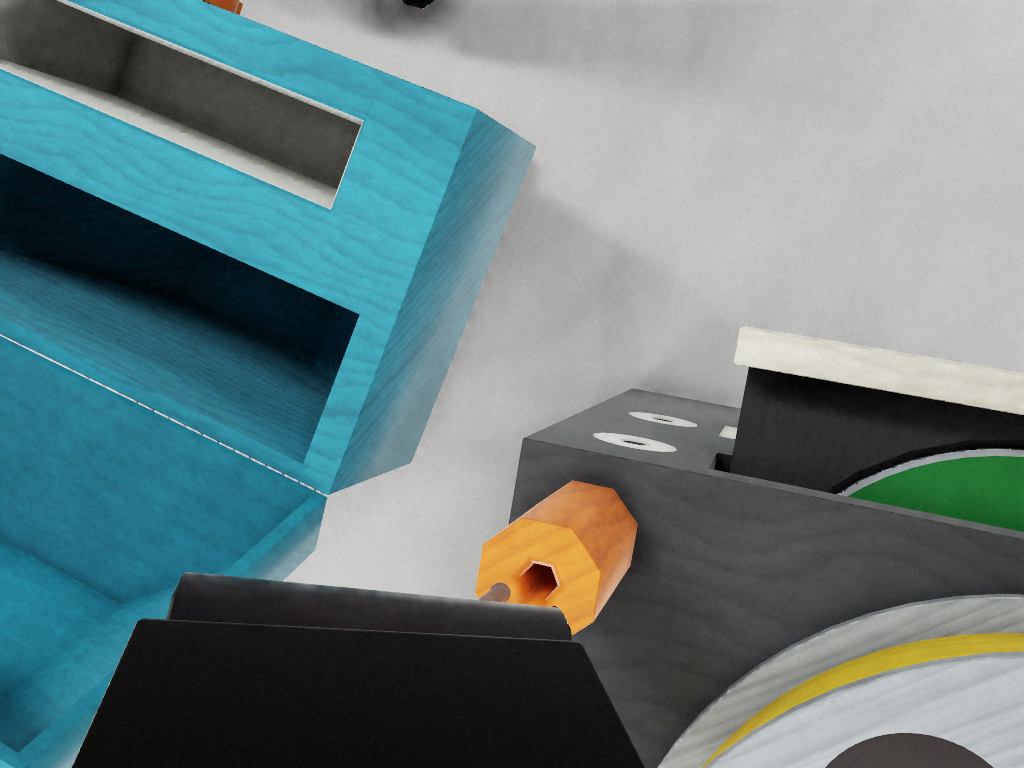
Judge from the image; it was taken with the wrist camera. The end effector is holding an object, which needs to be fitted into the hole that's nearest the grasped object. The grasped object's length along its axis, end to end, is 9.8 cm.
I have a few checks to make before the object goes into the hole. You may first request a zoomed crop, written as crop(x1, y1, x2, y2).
crop(440, 490, 590, 640)
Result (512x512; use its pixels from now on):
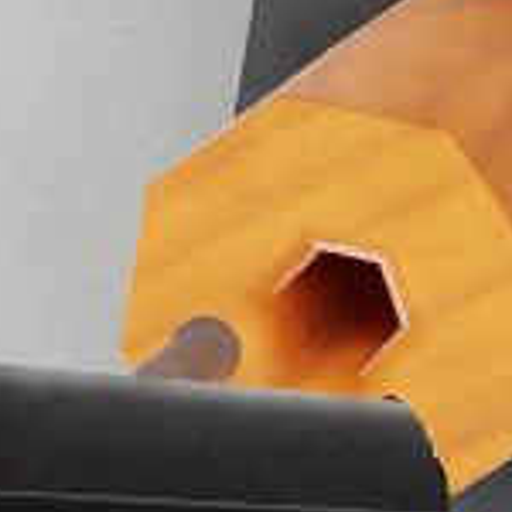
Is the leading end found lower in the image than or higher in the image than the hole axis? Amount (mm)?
0.2 mm higher
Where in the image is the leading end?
(216, 342)
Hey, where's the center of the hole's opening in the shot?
(330, 317)
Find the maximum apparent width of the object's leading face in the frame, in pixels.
71
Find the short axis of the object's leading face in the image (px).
64
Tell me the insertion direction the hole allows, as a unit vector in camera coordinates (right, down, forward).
[0.25, -0.06, 0.96]
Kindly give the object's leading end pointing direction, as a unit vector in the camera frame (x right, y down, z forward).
[0.31, -0.08, 0.95]
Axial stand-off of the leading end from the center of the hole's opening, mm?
7.2 mm
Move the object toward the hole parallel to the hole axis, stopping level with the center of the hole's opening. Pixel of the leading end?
(253, 308)
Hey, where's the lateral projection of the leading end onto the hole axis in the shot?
(297, 352)
